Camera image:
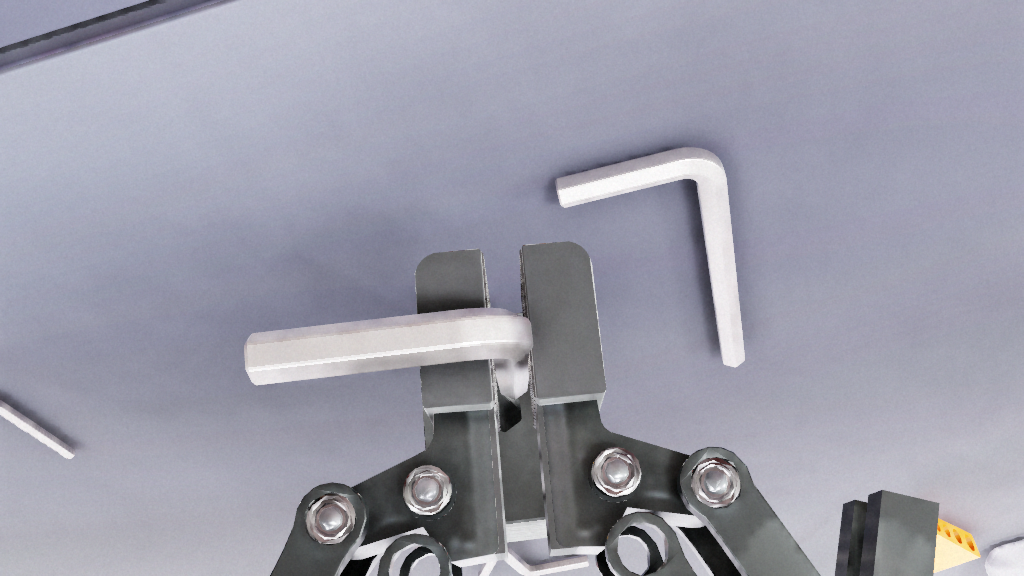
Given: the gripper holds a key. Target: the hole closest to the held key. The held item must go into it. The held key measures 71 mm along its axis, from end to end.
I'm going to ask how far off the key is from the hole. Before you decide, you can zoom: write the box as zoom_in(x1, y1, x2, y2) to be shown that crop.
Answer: zoom_in(440, 320, 590, 470)
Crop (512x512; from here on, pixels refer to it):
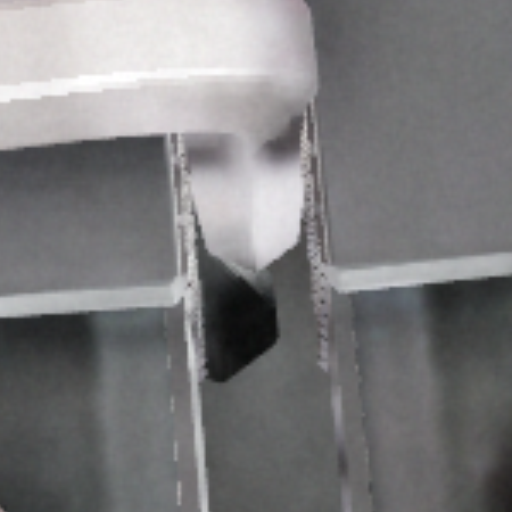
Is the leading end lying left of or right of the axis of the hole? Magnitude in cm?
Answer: Right, 0.20 cm
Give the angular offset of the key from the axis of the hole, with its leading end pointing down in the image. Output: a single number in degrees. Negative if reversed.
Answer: -8
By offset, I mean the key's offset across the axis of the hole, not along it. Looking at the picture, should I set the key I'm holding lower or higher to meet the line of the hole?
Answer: lower
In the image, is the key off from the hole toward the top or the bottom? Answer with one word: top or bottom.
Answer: top
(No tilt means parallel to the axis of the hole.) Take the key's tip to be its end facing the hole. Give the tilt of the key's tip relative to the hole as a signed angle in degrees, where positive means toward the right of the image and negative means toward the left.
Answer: -11°
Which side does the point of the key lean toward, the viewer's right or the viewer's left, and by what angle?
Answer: The viewer's left, 11°
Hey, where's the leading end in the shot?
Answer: [249, 220]
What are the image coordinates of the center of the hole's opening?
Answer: [214, 315]
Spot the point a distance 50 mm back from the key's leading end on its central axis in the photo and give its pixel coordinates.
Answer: [242, 107]
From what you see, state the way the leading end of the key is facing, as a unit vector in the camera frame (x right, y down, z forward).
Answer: [0.01, 0.19, 0.98]
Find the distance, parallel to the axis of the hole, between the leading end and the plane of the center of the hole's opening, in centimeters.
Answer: 0.08 cm
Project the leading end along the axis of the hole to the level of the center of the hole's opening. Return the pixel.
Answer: [252, 223]
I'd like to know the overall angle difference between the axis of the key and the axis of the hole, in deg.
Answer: 14 degrees
